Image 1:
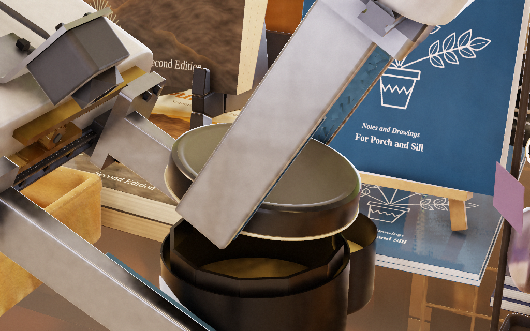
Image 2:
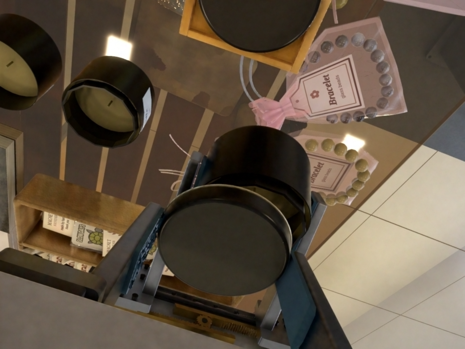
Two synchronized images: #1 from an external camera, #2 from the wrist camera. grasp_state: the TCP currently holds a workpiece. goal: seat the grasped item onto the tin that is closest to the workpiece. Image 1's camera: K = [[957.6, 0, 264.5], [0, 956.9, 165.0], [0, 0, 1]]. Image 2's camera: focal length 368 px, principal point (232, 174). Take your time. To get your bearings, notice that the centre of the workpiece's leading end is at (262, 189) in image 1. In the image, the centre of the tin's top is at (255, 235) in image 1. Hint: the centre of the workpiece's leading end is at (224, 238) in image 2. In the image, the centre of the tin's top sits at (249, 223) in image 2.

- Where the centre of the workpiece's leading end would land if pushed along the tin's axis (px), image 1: (261, 220)
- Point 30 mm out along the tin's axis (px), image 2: (242, 272)
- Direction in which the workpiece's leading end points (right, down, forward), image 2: [0.13, -0.54, 0.83]
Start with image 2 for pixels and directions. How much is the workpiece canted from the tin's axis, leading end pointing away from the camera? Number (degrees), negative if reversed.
10
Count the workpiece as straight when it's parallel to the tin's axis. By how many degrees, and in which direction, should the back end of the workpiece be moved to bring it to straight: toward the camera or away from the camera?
10°, away from the camera
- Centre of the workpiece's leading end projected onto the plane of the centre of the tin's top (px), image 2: (228, 220)
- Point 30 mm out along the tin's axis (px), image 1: (256, 153)
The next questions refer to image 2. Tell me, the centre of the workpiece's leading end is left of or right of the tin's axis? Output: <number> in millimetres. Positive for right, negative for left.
-11.2
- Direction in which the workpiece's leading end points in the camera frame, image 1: [-0.18, 0.89, 0.43]
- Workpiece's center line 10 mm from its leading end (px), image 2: (222, 252)
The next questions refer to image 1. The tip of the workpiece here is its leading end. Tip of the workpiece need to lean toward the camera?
Yes
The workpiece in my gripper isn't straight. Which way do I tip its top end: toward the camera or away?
Away from the camera.
